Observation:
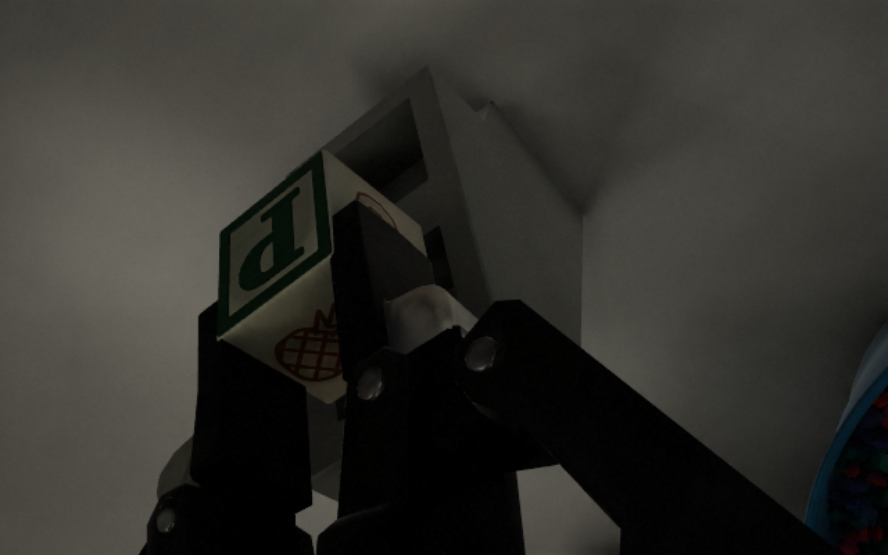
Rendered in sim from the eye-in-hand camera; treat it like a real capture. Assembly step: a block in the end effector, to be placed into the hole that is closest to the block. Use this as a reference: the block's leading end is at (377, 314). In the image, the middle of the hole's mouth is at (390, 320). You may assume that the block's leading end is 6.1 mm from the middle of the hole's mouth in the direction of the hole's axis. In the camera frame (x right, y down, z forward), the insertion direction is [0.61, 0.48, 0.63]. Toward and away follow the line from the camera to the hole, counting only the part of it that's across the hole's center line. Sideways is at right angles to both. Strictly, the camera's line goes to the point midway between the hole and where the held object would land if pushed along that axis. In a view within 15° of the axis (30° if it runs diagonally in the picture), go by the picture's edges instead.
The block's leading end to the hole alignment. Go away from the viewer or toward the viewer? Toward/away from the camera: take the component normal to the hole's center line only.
Away
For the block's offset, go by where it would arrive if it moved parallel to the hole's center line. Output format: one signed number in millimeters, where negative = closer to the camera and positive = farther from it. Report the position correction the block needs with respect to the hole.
3
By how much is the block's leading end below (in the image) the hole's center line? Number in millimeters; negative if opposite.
0
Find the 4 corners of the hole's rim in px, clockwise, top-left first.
(326, 304), (439, 224), (466, 340), (337, 422)
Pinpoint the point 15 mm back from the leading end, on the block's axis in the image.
(325, 278)
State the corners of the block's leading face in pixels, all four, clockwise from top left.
(321, 299), (422, 226), (444, 331), (330, 406)
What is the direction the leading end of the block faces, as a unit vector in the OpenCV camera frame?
[0.62, 0.48, 0.62]
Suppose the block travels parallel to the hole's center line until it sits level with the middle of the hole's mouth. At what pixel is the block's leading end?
(397, 327)
